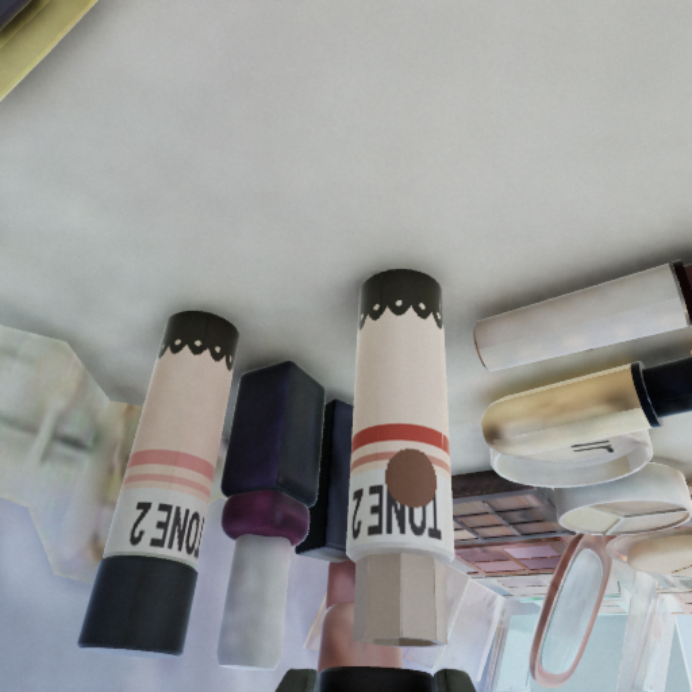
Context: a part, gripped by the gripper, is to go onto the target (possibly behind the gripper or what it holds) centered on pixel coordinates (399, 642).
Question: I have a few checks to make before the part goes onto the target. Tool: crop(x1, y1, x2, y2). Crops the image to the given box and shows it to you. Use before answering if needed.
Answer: crop(310, 482, 520, 692)
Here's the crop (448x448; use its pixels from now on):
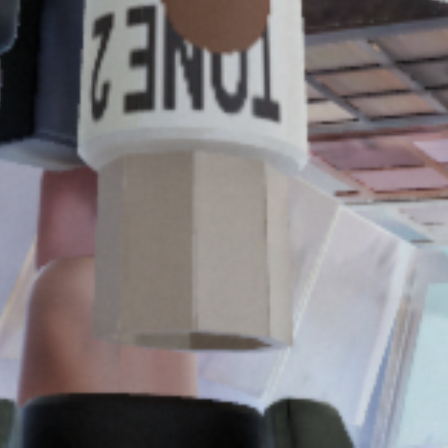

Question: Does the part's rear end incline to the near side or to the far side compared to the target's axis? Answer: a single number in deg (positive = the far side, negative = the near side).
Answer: -2

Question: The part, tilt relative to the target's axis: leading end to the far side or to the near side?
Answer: Far side

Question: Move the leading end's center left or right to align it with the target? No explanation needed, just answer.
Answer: Right

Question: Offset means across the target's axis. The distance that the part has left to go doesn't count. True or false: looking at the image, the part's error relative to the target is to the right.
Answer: False

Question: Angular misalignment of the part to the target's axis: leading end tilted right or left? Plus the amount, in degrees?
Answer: Left, 1°

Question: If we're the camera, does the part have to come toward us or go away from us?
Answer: toward us

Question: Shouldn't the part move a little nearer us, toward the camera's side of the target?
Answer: Yes
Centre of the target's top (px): [192, 342]
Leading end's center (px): [143, 406]
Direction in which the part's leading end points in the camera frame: [0.04, -0.82, 0.57]
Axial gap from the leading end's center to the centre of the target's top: 4.0 mm
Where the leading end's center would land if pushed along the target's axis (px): [144, 349]
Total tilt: 2°
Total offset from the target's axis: 8.2 mm
